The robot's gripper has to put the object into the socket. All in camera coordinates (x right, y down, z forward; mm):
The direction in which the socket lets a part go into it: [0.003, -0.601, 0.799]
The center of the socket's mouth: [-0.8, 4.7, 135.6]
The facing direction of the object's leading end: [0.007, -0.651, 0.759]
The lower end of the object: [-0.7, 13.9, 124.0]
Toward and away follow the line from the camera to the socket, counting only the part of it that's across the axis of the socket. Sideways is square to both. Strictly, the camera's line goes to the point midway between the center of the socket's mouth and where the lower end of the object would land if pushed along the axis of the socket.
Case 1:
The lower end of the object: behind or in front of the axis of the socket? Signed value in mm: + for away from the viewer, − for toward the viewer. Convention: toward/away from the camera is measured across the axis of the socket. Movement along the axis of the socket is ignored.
0.4

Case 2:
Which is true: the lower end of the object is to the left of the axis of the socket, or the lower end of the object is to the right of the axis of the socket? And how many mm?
right, 0.2 mm

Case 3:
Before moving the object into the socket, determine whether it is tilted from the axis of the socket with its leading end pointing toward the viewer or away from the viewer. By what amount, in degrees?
toward, 4°
